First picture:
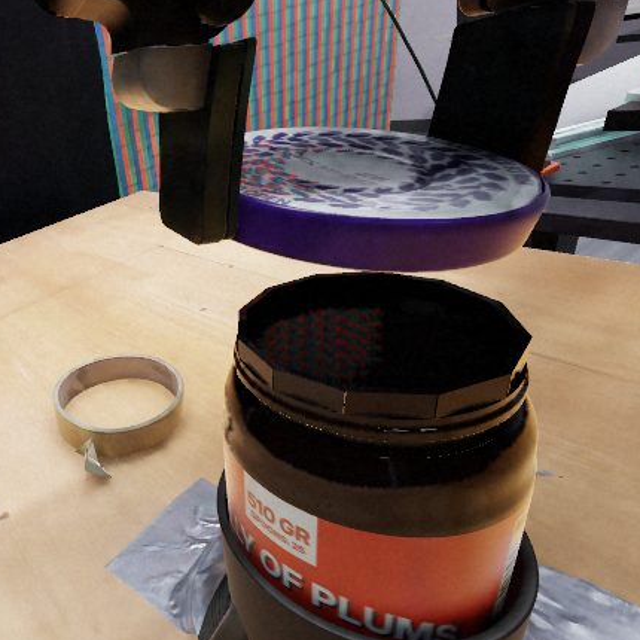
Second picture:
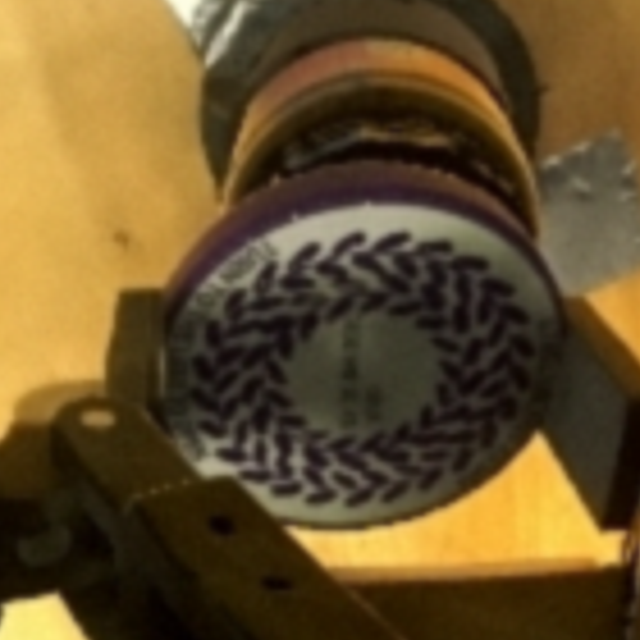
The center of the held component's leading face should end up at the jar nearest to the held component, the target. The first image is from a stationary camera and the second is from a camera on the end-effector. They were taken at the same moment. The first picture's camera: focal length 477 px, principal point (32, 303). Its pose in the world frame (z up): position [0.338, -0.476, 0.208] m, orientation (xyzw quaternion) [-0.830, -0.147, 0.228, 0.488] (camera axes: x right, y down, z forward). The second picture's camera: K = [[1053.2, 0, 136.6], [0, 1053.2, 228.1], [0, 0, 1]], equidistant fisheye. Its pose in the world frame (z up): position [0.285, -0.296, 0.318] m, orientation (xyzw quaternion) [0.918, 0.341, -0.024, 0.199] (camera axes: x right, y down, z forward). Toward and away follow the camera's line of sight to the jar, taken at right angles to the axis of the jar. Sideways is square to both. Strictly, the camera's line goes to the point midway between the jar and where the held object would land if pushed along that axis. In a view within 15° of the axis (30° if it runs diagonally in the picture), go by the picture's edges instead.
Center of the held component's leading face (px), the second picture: (355, 345)
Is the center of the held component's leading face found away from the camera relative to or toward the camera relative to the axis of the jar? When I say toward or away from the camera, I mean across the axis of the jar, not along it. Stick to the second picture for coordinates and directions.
Toward
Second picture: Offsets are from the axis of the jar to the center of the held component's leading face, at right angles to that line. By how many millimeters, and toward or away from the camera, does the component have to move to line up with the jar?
5 mm away from the camera.
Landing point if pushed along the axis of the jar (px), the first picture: (329, 322)
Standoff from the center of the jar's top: 31 mm
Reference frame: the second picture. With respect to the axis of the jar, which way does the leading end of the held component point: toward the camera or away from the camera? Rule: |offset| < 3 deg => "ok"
Toward
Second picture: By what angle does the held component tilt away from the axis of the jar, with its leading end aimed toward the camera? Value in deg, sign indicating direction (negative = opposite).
10
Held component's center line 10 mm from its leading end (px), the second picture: (365, 383)
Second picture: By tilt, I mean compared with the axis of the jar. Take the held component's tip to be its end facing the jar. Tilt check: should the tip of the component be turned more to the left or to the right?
right
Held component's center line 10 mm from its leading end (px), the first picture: (345, 162)
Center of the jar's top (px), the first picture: (363, 321)
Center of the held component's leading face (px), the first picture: (332, 205)
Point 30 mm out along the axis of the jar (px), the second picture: (392, 364)
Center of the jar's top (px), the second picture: (385, 290)
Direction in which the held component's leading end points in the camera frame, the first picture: [0.06, 0.84, 0.53]
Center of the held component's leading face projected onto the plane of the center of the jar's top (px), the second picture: (354, 270)
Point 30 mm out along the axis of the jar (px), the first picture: (370, 207)
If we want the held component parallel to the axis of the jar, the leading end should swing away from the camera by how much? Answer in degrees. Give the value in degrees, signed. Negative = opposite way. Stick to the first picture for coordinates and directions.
-1
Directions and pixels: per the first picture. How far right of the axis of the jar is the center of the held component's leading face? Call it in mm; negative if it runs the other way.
-7
